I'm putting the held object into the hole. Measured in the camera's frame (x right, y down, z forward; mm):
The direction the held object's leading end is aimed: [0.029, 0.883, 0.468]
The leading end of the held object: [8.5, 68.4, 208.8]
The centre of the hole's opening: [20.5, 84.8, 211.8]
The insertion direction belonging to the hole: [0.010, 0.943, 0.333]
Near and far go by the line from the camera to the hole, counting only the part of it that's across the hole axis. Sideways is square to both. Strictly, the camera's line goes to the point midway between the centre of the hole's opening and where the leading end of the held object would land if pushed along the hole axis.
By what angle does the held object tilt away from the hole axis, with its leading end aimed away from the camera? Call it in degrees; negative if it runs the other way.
9

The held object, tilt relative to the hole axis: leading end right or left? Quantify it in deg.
0°

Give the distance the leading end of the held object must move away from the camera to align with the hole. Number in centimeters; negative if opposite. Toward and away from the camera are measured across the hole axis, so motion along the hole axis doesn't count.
-0.18

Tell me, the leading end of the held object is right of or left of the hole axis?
left
